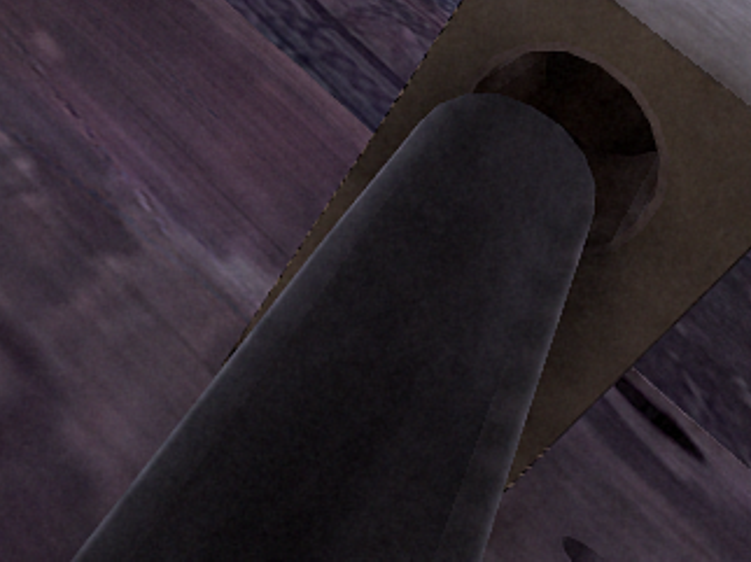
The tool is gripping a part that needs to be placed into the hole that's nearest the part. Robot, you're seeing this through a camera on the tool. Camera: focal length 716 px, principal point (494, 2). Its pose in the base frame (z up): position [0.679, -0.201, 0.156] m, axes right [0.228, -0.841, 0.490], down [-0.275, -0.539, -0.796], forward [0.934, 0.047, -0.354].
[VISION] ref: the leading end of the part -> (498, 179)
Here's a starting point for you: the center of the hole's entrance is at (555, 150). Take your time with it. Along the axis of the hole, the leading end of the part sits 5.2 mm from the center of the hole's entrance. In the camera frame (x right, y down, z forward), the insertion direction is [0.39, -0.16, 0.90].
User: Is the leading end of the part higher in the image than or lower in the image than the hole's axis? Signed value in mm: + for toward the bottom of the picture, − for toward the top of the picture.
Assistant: 2.5
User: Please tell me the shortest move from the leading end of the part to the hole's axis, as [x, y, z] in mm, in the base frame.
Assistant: [-0.6, -3.1, 4.9]
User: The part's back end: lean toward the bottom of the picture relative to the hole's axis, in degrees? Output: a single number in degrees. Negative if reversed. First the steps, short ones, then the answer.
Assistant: Leading end at (498, 179)
30 mm back along its center line: (385, 393)
If it were straight, that would be at (353, 322)
The difference has a component of 69.6 px toward the bottom of the picture
At about 11.12 px/mm, that's 69.6 / 11.12 = 6.3 mm
Its back end leans asin(6.3 / 30) = 12° that way, so its leading end points toward the top of the picture
=> 12
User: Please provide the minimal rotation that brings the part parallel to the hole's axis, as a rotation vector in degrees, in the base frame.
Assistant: [2, 8, -10]
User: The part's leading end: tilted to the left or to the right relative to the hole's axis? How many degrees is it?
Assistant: Left, 4°
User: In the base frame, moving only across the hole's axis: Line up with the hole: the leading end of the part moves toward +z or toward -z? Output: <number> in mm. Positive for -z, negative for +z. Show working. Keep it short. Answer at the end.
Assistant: Move to the right ≈ 5.3 mm, along [-0.17, -0.83, 0.53]
Move toward the bottom of the picture ≈ -2.5 mm, along [-0.11, -0.52, -0.85]
z: 5.3 × 0.53 + -2.5 × -0.85 = 4.9 mm
=> -4.9
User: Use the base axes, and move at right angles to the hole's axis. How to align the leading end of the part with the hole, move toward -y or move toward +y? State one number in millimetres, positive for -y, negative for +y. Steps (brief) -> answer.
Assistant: Move to the right ≈ 5.3 mm, along [-0.17, -0.83, 0.53]
Move toward the bottom of the picture ≈ -2.5 mm, along [-0.11, -0.52, -0.85]
y: 5.3 × -0.83 + -2.5 × -0.52 = -3.1 mm
=> 3.1
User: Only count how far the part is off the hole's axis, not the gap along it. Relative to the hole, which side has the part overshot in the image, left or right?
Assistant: Left
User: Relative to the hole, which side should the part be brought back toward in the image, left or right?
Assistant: Right
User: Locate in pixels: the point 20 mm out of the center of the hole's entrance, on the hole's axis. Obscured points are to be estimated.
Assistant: (489, 223)
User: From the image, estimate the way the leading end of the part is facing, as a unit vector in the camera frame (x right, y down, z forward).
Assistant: [0.31, -0.37, 0.88]
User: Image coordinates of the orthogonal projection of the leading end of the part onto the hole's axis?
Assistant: (541, 166)
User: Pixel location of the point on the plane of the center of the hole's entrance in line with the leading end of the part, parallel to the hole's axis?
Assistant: (515, 163)
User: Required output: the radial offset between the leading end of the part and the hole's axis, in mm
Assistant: 5.8 mm
